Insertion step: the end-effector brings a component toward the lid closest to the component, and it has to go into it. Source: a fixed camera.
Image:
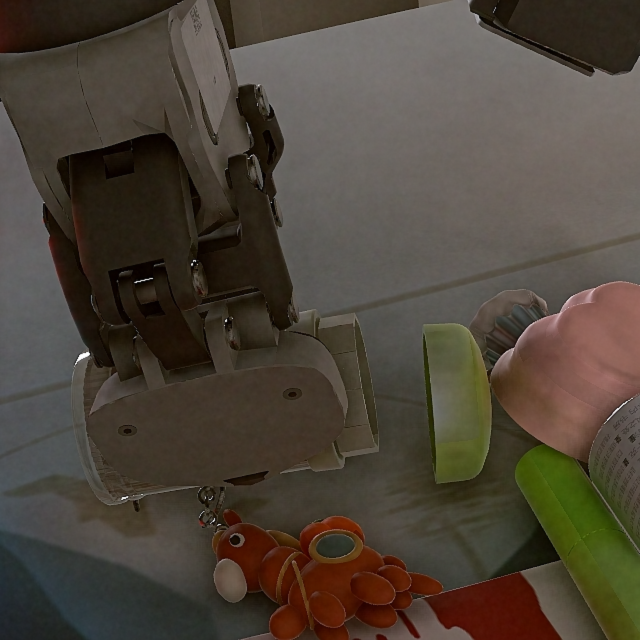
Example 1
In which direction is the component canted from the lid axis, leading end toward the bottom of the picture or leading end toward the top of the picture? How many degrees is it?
5° up
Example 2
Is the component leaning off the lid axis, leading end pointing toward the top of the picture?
yes
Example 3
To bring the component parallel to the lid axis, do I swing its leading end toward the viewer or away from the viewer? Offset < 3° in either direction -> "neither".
away
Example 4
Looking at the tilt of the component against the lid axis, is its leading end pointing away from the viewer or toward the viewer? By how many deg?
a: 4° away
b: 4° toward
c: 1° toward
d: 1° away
b
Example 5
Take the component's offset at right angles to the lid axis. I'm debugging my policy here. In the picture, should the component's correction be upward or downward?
Downward
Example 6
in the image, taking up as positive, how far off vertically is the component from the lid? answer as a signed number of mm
+7.1 mm
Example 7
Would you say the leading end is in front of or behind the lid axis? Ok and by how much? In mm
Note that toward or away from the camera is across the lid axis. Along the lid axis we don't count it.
Hard to tell from this view: somewhere between 34.0 mm in front and 5.0 mm in front. A closer look or another angle would help.
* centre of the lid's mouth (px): [429, 403]
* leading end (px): [366, 382]
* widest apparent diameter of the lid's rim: 142 px
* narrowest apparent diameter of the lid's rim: 6 px
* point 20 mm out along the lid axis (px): [356, 409]
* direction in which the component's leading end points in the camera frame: [0.98, -0.17, -0.11]
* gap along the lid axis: 16.4 mm
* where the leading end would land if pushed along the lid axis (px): [428, 377]
